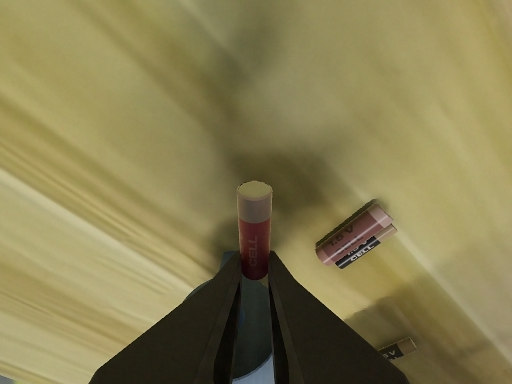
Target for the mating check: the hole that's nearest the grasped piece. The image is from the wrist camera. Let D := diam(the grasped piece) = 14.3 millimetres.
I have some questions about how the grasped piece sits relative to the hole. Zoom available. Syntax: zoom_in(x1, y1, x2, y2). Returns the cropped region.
zoom_in(110, 170, 320, 380)
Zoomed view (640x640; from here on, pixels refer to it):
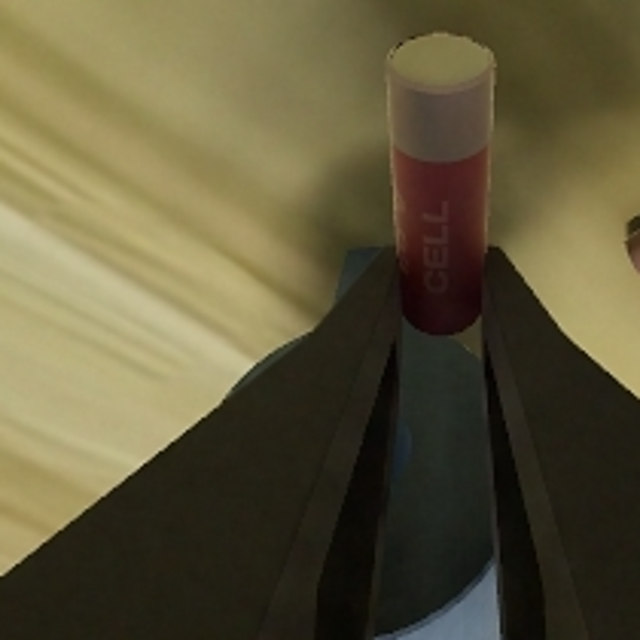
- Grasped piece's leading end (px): (441, 305)
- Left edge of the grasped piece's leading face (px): (401, 309)
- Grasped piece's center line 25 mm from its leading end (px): (441, 199)
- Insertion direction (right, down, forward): [0.00, 0.89, 0.45]
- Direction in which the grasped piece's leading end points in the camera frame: [0.00, 0.84, 0.54]
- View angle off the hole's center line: 34 deg
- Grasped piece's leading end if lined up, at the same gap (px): (353, 369)
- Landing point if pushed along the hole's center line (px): (442, 379)
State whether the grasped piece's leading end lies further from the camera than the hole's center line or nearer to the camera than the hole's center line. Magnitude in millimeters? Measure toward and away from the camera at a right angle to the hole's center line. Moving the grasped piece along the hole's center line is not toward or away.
Further, 11.4 mm
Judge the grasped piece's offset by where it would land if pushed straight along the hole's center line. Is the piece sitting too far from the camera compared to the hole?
Yes
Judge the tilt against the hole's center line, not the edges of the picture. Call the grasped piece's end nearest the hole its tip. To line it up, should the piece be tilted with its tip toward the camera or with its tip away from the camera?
Tilt it 6° with its tip toward the camera.
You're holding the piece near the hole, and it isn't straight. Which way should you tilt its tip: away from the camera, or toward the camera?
toward
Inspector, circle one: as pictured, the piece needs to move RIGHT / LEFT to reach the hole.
Left
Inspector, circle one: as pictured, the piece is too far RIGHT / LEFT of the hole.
Right
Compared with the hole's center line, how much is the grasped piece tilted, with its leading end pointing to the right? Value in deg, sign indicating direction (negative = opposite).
0
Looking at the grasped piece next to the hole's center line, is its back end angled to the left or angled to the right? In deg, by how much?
0 deg
